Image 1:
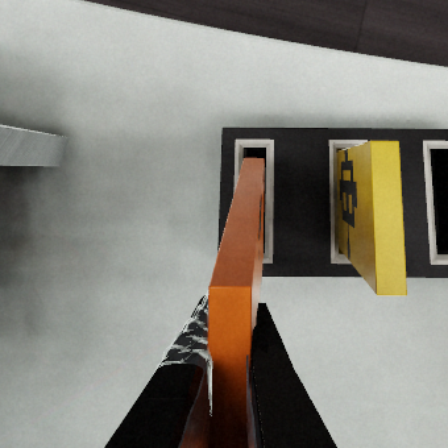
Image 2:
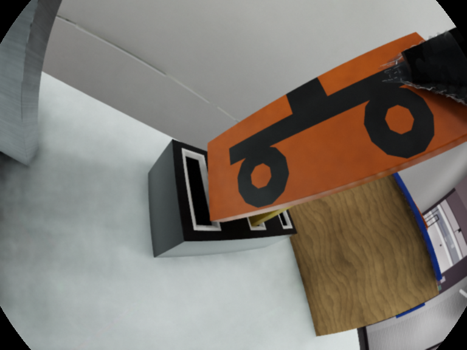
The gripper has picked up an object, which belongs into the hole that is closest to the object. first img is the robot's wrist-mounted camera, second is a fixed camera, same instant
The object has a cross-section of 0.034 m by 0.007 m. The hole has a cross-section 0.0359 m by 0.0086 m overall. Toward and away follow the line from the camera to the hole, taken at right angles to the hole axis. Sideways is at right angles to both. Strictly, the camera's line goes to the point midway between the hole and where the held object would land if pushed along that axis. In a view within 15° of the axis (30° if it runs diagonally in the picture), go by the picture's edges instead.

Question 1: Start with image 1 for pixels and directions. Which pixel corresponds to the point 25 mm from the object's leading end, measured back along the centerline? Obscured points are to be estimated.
[249, 237]
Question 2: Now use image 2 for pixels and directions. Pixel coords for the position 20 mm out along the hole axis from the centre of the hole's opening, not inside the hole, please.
[228, 161]
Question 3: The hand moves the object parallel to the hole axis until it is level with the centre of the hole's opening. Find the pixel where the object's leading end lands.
[201, 191]
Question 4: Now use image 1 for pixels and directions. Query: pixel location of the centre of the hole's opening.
[253, 199]
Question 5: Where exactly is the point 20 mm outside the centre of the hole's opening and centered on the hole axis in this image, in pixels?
[250, 202]
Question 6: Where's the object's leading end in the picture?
[253, 208]
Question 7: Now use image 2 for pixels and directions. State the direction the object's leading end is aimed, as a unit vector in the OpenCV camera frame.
[-0.72, 0.31, 0.62]
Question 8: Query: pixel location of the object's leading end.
[214, 180]
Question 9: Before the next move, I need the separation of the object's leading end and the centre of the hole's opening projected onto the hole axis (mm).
9.6
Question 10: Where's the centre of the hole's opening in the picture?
[199, 186]
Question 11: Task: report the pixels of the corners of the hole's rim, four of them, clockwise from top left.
[185, 151], [202, 157], [217, 226], [196, 225]
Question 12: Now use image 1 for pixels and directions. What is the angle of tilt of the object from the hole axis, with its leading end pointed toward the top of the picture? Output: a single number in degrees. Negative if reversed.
14
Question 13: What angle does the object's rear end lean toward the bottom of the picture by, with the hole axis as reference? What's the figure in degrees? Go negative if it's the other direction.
14
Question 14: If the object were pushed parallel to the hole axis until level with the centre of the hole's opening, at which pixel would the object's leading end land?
[254, 207]
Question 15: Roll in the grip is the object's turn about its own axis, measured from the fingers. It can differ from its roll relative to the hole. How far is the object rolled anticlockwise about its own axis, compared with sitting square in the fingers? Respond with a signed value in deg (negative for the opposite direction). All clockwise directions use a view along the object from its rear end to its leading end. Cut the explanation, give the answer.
-1
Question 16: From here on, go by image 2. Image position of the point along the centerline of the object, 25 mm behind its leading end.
[263, 158]
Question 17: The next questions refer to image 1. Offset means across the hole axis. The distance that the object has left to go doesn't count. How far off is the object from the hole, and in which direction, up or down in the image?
2.6 mm down
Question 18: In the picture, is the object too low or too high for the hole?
It's too low in the picture.
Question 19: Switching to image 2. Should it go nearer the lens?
No
